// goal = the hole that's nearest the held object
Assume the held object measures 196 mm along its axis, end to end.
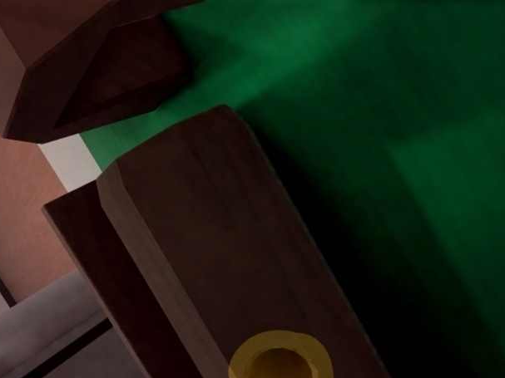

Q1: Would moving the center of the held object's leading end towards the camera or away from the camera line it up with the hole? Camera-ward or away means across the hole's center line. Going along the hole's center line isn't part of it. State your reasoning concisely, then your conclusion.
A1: Leading end at (165, 140), hole at (163, 55)
Gap along the axis ≈ 8.9 mm
Pushed straight in, it lands at (135, 89)
Its miss has a component of 15.9 px away from the camera
Scale that way ≈ 1.82 px/mm
Offset = 15.9 / 1.82 = 8.7 mm
Answer: Towards

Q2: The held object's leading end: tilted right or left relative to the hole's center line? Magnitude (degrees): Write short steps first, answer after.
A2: Leading end at (165, 140)
30 mm back along its center line: (262, 309)
If it were straight, that would be at (264, 307)
The difference has a component of 2.4 px left
At about 6.41 px/mm, that's 2.4 / 6.41 = 0.4 mm
Its back end leans asin(0.4 / 30) = 1° that way, so its leading end points right
Answer: 1° right

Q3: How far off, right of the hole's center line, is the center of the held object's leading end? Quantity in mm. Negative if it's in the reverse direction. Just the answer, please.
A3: -5.8
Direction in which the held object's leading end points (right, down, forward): [-0.49, -0.87, -0.06]
